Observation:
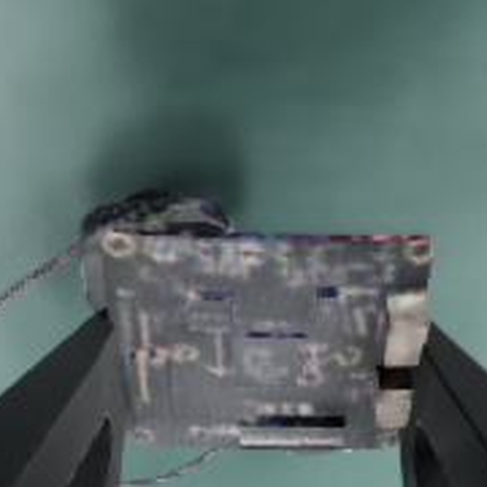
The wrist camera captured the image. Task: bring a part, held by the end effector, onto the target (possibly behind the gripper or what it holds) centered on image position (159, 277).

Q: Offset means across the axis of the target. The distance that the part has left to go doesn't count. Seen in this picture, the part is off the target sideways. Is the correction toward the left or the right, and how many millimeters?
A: Toward the left, 12.5 mm
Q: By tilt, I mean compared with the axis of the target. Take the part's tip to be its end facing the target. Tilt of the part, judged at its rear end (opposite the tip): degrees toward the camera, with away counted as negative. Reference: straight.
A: 7°
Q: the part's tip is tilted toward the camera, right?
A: no
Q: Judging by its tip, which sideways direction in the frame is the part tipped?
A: Right
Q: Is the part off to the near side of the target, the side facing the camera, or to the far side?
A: near
